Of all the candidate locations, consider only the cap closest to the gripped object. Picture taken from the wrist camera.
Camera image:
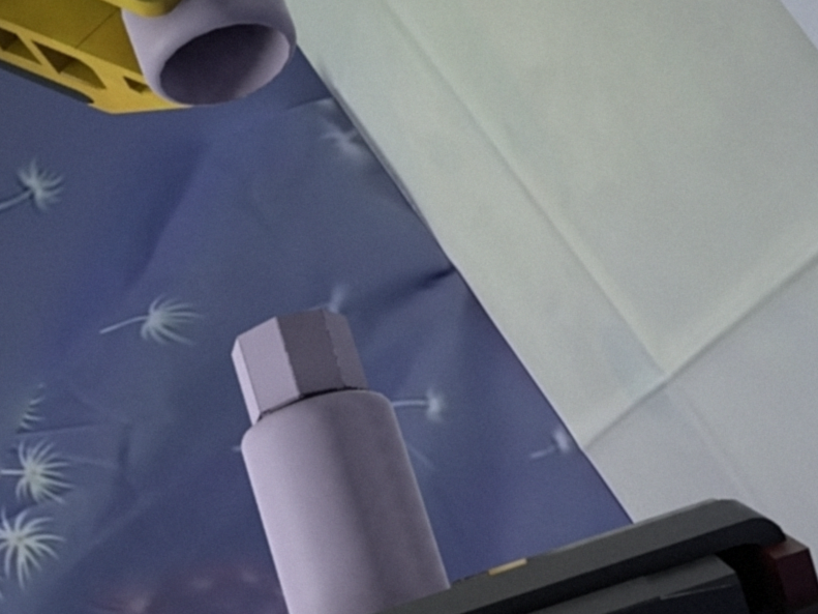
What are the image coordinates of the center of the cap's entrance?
(225, 65)
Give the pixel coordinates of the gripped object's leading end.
(288, 335)
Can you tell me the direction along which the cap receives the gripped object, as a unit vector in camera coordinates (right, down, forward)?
[-0.36, -0.92, 0.16]
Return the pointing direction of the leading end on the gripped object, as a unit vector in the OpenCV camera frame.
[-0.30, -0.93, 0.19]
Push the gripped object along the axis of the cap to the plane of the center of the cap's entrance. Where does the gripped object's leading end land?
(207, 117)
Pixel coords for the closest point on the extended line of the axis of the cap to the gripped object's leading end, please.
(312, 296)
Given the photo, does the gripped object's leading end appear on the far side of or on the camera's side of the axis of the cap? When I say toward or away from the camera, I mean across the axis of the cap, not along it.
Far side
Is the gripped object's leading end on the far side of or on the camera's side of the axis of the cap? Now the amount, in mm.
Far side, 12 mm
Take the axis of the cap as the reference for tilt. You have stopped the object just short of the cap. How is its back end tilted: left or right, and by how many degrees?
Left, 3°
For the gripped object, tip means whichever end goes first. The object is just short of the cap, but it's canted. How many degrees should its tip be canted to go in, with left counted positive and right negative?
+3°
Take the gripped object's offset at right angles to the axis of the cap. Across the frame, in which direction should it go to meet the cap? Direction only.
right
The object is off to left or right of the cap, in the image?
Left
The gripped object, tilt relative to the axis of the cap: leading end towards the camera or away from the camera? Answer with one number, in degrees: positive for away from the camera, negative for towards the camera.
1
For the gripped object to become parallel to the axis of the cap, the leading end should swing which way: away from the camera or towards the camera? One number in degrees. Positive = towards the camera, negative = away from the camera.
1
